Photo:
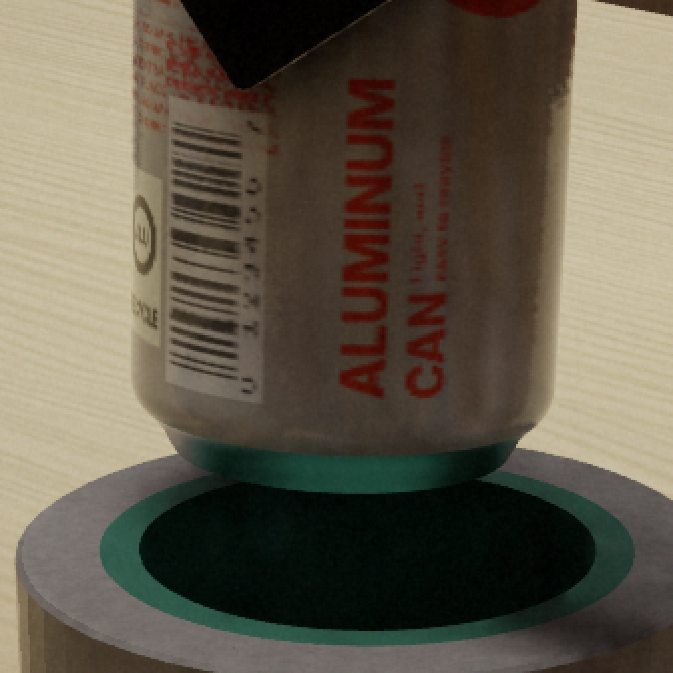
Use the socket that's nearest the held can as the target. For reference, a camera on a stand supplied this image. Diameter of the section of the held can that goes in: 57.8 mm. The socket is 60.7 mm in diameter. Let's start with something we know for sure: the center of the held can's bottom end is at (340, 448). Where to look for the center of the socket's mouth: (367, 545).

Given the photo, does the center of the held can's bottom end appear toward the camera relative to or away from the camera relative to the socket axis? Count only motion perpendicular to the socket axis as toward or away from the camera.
Away
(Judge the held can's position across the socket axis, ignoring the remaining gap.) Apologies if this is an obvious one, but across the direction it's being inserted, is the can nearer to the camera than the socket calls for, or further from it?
further
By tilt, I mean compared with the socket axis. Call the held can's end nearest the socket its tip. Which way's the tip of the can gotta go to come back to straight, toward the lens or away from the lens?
Away
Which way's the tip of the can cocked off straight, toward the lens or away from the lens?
Toward
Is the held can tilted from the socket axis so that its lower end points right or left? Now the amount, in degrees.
Left, 2°
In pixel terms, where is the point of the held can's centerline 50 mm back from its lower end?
(353, 78)
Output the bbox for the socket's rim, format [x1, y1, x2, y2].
[138, 469, 594, 630]
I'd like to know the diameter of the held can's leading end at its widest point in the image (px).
346 px
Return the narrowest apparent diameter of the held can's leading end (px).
93 px
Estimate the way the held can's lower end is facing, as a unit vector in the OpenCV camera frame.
[-0.04, 0.93, 0.38]
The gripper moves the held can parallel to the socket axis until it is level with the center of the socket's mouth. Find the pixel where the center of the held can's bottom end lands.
(340, 502)
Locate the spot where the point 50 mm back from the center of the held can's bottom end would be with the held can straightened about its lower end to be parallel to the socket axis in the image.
(340, 83)
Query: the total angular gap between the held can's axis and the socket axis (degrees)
4°
